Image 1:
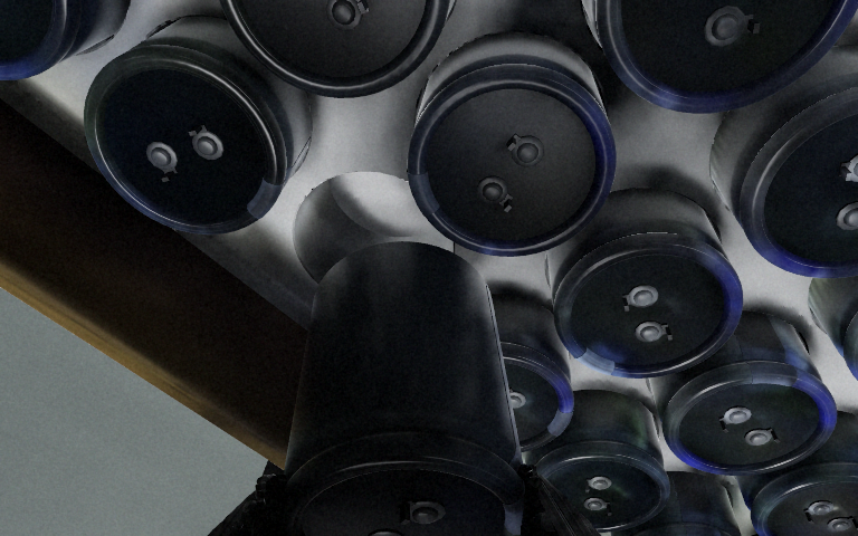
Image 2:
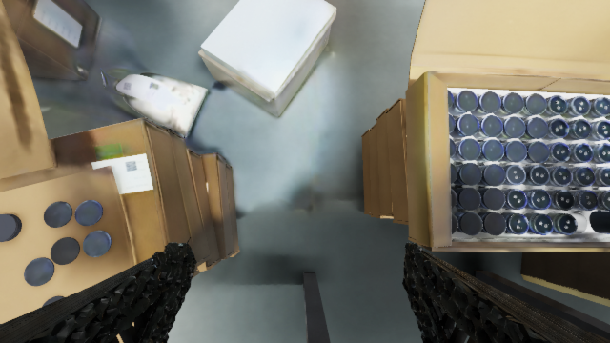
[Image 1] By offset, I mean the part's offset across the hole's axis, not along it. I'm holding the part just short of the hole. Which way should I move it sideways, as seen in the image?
Left.

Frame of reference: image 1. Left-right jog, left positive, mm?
10.6 mm

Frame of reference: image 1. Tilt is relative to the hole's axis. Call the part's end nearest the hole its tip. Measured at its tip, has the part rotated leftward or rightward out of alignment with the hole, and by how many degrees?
Leftward, 8°

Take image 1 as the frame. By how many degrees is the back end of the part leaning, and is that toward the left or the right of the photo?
8°, toward the right.

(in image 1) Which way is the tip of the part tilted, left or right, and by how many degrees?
Left, 8 degrees
